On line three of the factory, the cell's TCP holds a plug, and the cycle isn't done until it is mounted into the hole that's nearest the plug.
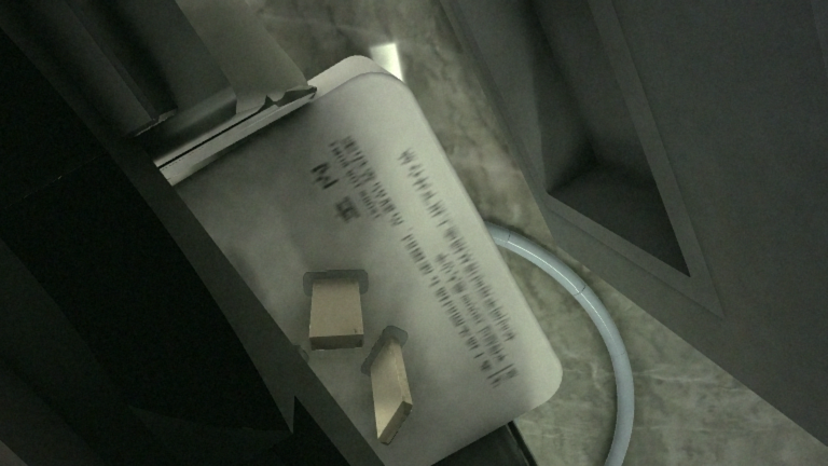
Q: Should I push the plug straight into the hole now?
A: No. Swing the plug's rear end 4° towards the camera, pivoting on its leading end. Shift the plug 4.0 mm up in the image and 7.3 mm away from the camera. Then guide it straight in.
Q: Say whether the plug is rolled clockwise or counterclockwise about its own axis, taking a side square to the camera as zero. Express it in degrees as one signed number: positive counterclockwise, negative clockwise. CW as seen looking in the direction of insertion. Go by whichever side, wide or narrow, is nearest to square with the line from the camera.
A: -19
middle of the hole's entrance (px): [552, 107]
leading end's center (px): [455, 190]
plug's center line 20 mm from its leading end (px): [365, 242]
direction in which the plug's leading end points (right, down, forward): [0.86, -0.50, -0.05]
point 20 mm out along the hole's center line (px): [469, 157]
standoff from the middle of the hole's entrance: 26.8 mm
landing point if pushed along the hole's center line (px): [574, 118]
